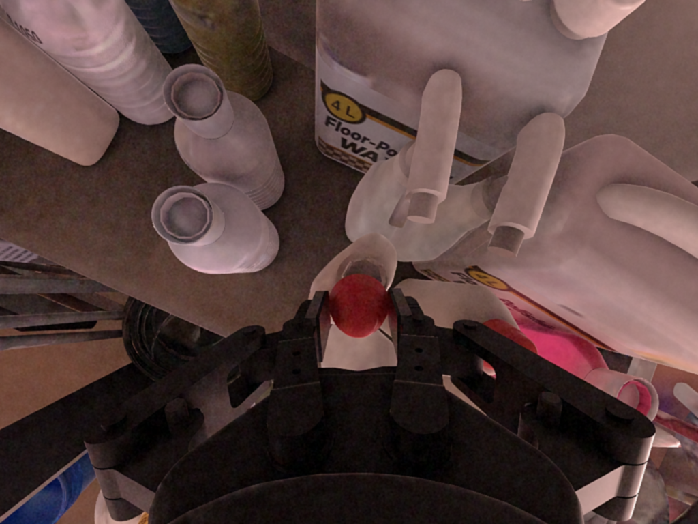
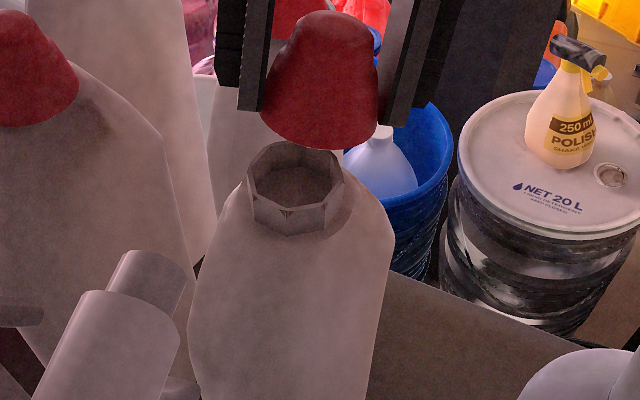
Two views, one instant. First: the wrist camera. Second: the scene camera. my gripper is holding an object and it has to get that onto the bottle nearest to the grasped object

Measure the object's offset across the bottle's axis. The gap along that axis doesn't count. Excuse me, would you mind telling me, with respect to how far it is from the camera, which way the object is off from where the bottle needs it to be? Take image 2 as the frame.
Too far from the camera
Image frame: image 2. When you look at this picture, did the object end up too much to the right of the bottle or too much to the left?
right
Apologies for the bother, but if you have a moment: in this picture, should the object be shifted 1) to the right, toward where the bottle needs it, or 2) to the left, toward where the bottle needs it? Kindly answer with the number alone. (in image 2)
2
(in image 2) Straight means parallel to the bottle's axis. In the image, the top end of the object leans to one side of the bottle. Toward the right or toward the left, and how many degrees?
Toward the right, 9.6°
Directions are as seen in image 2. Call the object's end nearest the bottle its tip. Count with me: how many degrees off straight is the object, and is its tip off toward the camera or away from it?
8.1 degrees, toward the camera.
